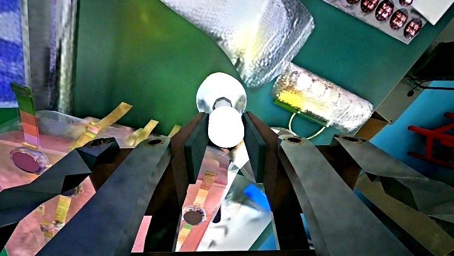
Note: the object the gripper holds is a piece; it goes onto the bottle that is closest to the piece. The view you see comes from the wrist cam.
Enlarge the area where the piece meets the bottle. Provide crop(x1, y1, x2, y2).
crop(180, 60, 280, 160)
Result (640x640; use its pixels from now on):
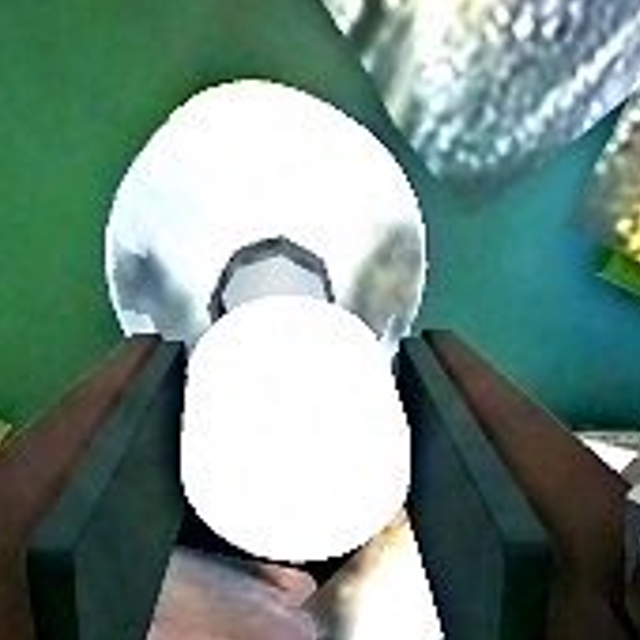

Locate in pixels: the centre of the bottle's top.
(273, 315)

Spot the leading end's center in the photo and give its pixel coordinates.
(289, 392)

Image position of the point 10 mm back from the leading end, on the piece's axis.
(289, 432)

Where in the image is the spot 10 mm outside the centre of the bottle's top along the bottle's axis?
(273, 328)

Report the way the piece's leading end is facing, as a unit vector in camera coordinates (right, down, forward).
[-0.02, -0.54, 0.84]

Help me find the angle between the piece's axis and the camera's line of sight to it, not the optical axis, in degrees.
30

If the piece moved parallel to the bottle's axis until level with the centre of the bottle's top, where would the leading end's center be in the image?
(287, 330)

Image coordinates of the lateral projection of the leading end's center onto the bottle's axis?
(272, 373)

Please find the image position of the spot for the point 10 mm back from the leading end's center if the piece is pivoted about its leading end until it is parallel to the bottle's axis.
(289, 417)

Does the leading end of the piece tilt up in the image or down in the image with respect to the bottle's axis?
up

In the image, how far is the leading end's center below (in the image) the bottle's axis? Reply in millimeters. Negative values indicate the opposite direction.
2.7

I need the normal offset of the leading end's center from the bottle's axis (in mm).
3.5
